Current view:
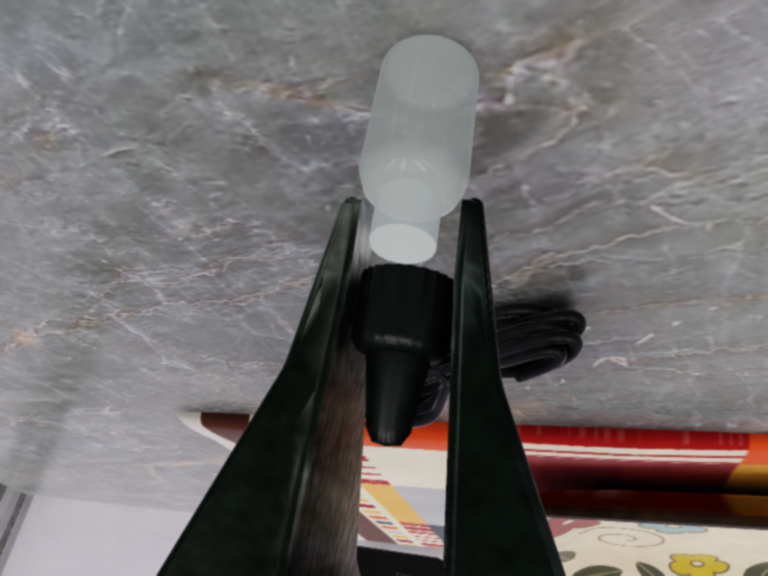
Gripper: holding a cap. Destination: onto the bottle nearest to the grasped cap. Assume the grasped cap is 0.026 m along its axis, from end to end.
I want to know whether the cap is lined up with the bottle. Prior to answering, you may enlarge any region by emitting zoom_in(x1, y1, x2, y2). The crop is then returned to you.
zoom_in(280, 110, 700, 530)
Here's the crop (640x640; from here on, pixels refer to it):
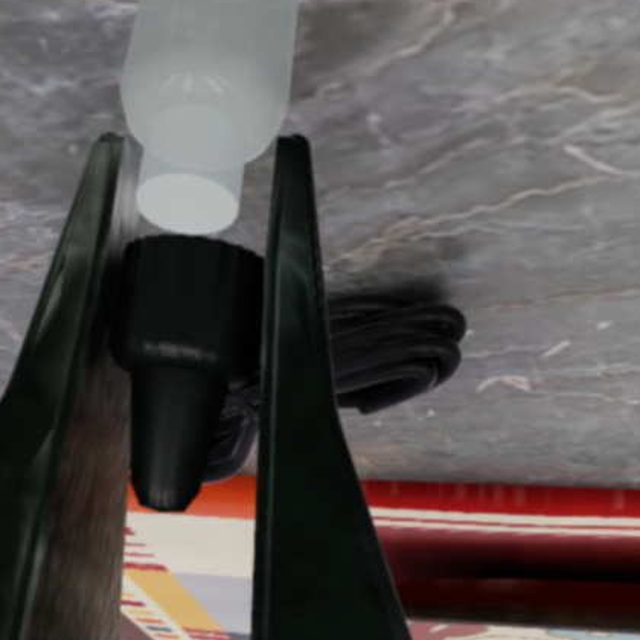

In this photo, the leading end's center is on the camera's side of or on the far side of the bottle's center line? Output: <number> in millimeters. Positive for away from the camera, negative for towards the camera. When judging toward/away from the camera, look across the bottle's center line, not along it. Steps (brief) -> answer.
Leading end at (197, 259), bottle at (186, 205)
Gap along the axis ≈ 9.1 mm
Pushed straight on, it lands at (207, 189)
Its miss has a component of 19.0 px towards the camera
Scale that way ≈ 5.27 px/mm
Offset = 19.0 / 5.27 = 3.6 mm
Answer: -3.6

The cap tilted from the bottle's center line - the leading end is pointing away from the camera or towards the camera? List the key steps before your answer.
If it were straight, the cap would be seen about 58° from end-on
It's seen about 72° from end-on
Its back end leans 72 - 58 = 14° away from the camera, so its leading end points towards the camera
Answer: Towards

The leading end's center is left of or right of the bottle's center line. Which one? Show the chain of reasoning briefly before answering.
Leading end at (197, 259), bottle at (186, 205)
Gap along the axis ≈ 9.1 mm
Pushed straight on, it lands at (207, 189)
Its miss has a component of 18.4 px right
Scale that way ≈ 9.09 px/mm
Offset = 18.4 / 9.09 = 2.0 mm
Answer: Right
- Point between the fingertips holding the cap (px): (215, 187)
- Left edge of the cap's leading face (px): (124, 249)
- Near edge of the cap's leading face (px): (201, 235)
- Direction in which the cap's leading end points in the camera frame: [0.14, -0.95, 0.29]
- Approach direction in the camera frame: [0.14, -0.85, 0.51]
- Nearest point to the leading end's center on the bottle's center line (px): (175, 274)
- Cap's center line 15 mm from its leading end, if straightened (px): (177, 390)
